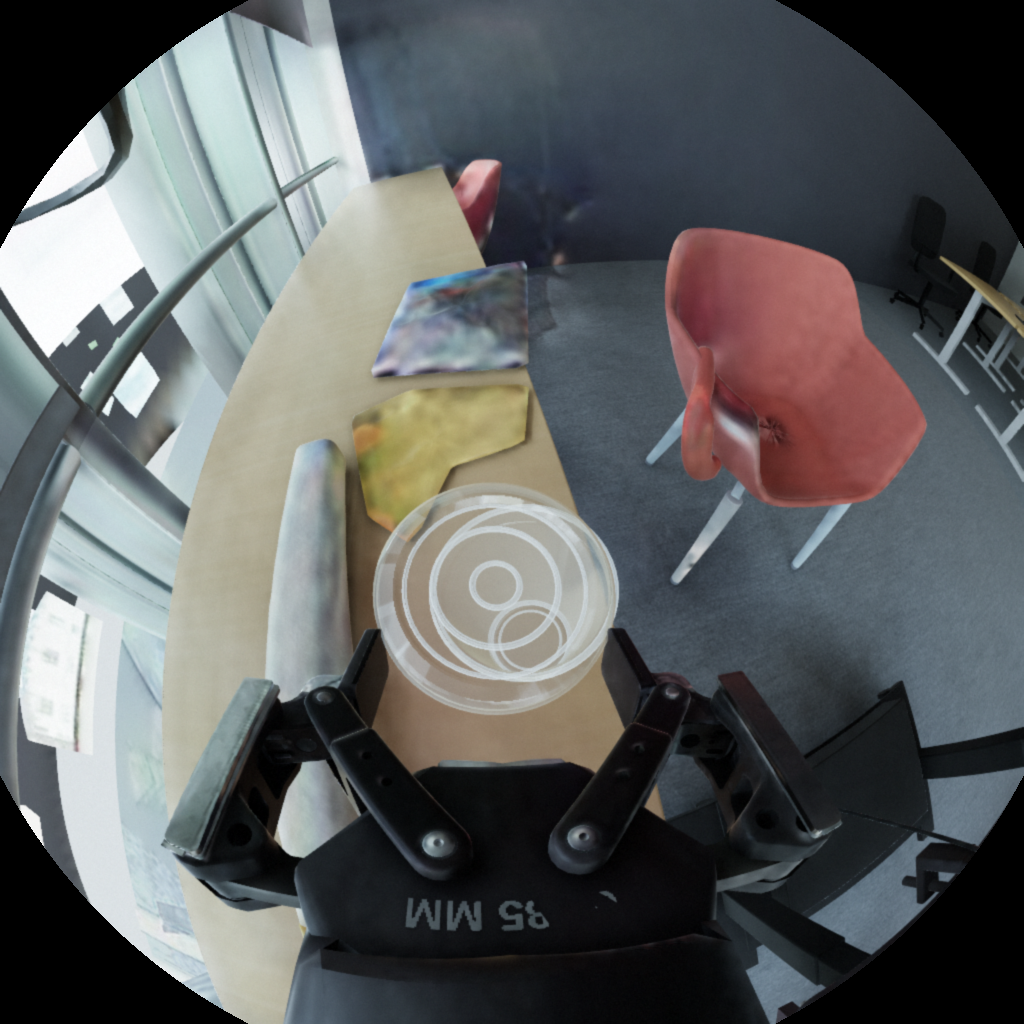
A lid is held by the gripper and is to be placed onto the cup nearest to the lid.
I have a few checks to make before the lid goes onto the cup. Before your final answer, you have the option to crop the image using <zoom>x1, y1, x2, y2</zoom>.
<zoom>350, 410, 770, 830</zoom>
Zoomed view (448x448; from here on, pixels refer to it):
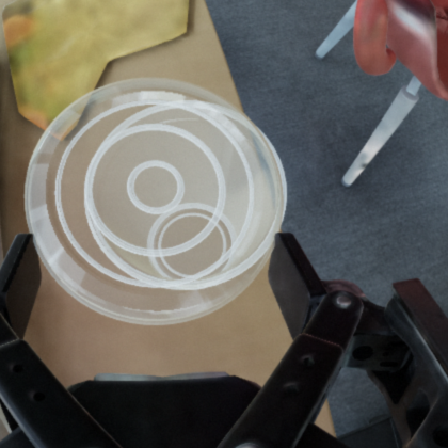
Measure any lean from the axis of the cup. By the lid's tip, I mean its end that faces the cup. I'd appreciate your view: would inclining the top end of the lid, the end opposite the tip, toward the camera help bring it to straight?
No
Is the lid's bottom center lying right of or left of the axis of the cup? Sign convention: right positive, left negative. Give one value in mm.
-12.2
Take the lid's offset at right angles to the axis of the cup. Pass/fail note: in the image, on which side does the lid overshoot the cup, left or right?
Left
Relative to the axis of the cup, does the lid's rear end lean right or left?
right
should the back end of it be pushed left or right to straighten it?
left
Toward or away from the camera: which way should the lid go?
Away from the camera
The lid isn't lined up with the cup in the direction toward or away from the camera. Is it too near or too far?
Too near
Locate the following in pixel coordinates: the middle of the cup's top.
(183, 186)
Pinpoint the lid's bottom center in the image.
(154, 193)
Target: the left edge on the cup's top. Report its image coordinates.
(84, 209)
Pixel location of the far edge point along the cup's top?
(162, 102)
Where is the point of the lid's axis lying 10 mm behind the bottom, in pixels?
(156, 184)
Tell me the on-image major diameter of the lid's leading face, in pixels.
254 px
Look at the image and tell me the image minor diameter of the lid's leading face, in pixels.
239 px
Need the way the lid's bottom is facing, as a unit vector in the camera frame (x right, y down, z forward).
[-0.09, 0.50, 0.86]
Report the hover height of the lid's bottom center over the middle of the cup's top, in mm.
30.6 mm
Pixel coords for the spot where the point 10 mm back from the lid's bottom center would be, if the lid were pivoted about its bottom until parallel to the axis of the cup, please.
(151, 184)
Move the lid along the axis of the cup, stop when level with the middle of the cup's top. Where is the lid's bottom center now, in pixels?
(162, 217)
